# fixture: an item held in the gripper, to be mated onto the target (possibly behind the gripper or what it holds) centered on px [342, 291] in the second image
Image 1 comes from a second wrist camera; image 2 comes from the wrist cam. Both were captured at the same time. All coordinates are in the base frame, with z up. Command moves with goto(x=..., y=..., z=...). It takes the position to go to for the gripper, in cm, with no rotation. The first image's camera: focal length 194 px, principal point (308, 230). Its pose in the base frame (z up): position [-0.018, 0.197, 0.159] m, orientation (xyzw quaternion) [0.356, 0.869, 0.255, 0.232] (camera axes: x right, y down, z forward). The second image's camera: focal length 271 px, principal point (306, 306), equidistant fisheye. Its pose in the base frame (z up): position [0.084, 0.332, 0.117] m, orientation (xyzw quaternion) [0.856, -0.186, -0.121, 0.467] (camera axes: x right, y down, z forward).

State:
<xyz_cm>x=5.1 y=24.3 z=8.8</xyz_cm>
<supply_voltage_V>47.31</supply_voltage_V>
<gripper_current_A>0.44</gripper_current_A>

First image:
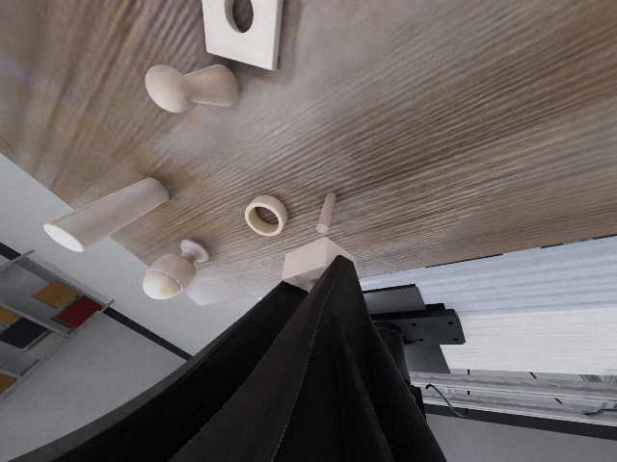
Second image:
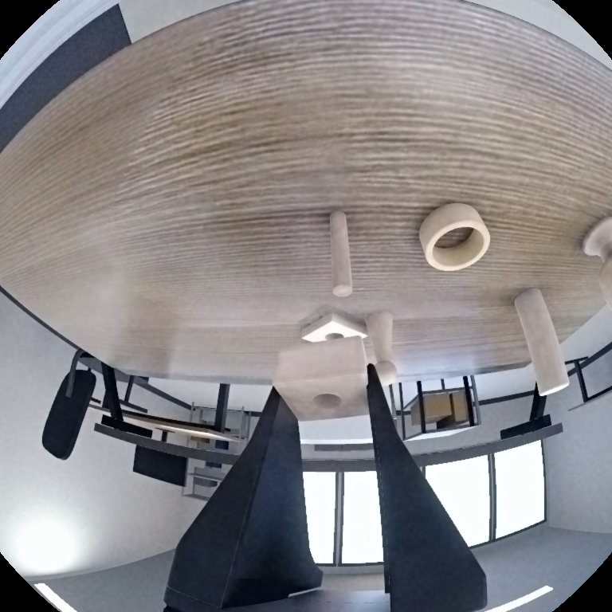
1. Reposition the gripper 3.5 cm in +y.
goto(x=5.1, y=27.8, z=8.8)
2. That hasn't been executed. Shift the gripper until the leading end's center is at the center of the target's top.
goto(x=5.8, y=24.3, z=5.6)
